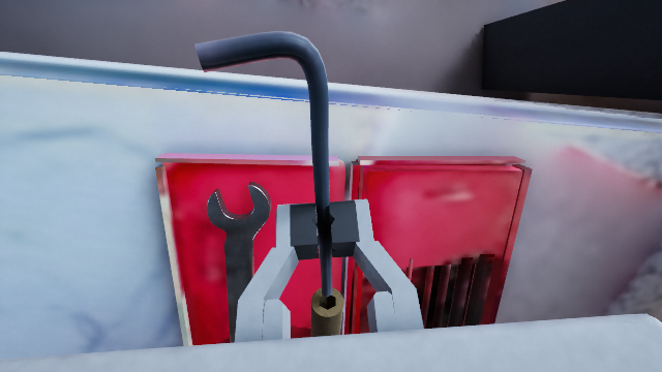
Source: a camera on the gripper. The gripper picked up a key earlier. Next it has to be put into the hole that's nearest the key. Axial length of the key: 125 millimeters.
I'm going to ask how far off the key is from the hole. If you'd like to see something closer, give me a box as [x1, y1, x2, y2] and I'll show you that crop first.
[270, 220, 380, 330]
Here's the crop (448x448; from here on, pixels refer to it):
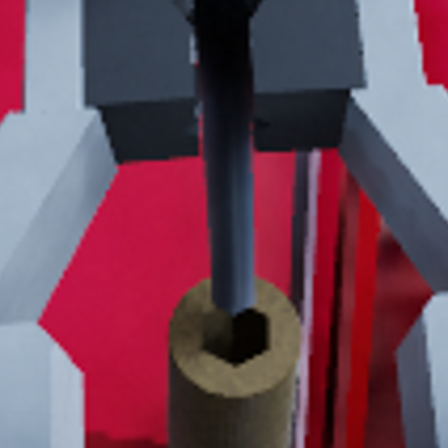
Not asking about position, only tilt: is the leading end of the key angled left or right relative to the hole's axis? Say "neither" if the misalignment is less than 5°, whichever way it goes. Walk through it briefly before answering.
Leading end at (233, 292)
50 mm back along its center line: (218, 29)
If it were straight, that would be at (249, 18)
The difference has a component of 30.4 px left
At about 9.99 px/mm, that's 30.4 / 9.99 = 3.0 mm
Its rear end leans asin(3.0 / 50) = 3° that way, so its leading end points right
Final answer: neither
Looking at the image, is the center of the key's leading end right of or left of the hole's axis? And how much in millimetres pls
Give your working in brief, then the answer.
Leading end at (233, 292), hole at (235, 332)
Gap along the axis ≈ 6.1 mm
Pushed straight in, it lands at (232, 319)
Its miss has a component of 3.7 px left
Scale that way ≈ 7.79 px/mm
Offset = 3.7 / 7.79 = 0.5 mm
Final answer: left, 0.5 mm
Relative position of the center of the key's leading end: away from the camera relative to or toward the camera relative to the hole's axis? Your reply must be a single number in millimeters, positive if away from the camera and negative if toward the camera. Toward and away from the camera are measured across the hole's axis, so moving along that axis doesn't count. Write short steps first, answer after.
Leading end at (233, 292), hole at (235, 332)
Gap along the axis ≈ 6.1 mm
Pushed straight in, it lands at (232, 319)
Its miss has a component of 13.0 px away from the camera
Scale that way ≈ 7.17 px/mm
Offset = 13.0 / 7.17 = 1.8 mm
Final answer: 1.8
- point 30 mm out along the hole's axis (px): (243, 190)
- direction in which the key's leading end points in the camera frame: [0.02, 0.75, 0.66]
